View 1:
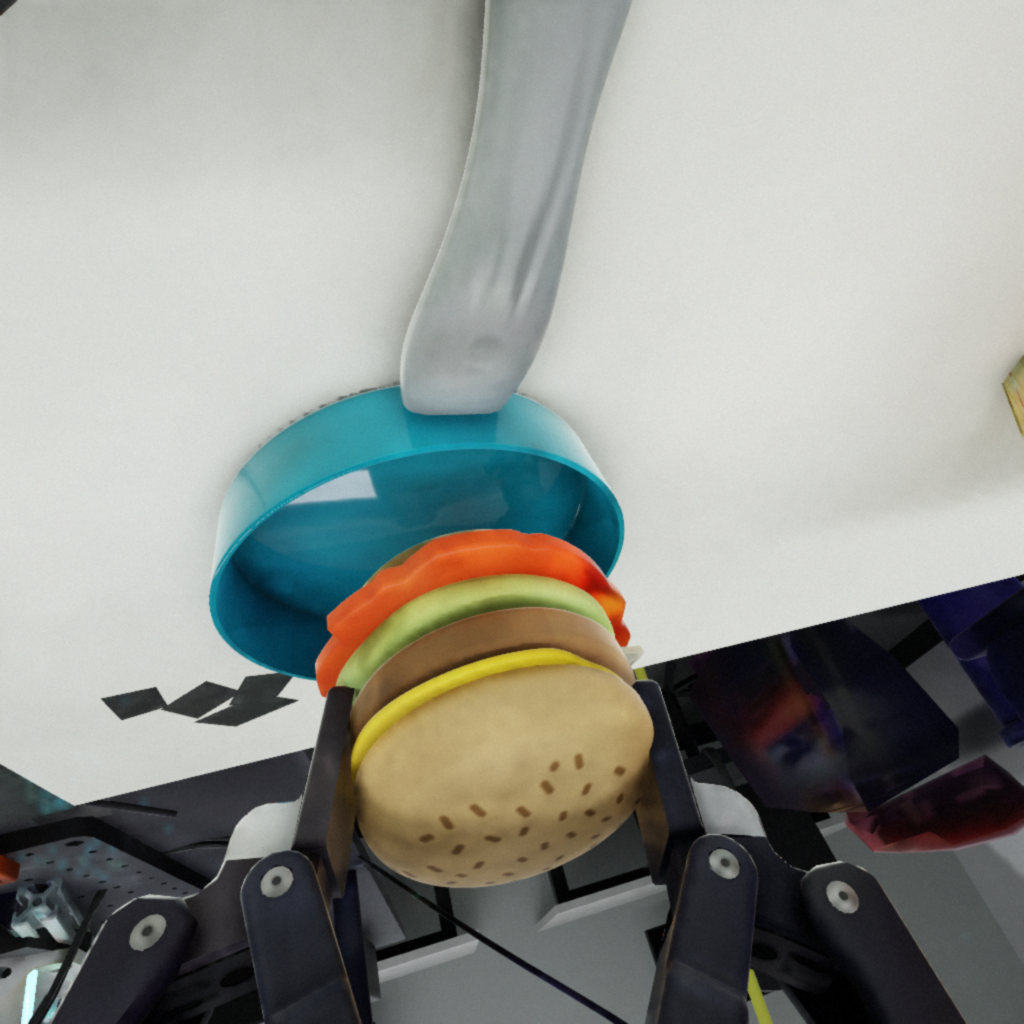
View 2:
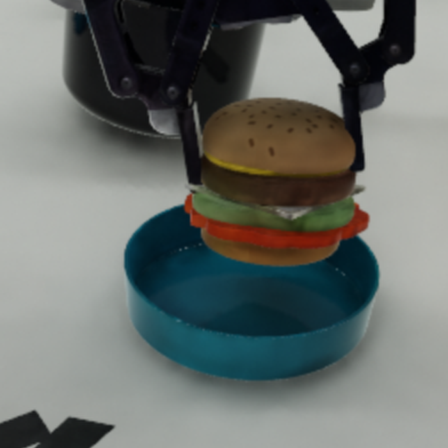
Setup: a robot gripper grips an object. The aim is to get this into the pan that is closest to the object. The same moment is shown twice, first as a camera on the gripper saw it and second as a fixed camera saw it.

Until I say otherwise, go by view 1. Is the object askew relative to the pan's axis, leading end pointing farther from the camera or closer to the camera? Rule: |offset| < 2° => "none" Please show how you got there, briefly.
If it were straight, the object would be seen about 62° from end-on
It's seen about 50° from end-on
Its tail end leans 62 - 50 = 12° closer to the camera, so its leading end points farther from the camera
=> farther
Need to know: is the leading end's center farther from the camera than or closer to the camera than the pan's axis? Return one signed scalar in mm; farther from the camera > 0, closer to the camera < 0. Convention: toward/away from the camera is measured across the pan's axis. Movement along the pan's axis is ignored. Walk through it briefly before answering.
View 1: leading end at (461, 607), pan at (432, 588)
View 2: leading end at (269, 244), pan at (254, 261)
Let g be the gap along the axis, d the offset away from view 1's camera, and s the offset to the right in view 1
s ≈ 6.3 mm
In view 1 it looks 6.8 mm out along the axis: 0.86 g + 0.51 d - 0.01 s = 6.8
In view 2 it looks 8.6 mm out along the axis: 0.84 g - 0.54 d + 0.08 s = 8.6
Solving: g = 8.8 mm, d = -1.3 mm
=> -1.3
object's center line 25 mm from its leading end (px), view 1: (482, 683)
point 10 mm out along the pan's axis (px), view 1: (440, 619)
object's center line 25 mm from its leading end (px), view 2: (274, 191)
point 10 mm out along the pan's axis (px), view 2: (256, 243)
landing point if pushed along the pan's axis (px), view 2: (267, 260)
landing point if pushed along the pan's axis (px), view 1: (454, 581)
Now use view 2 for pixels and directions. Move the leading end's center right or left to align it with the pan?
left
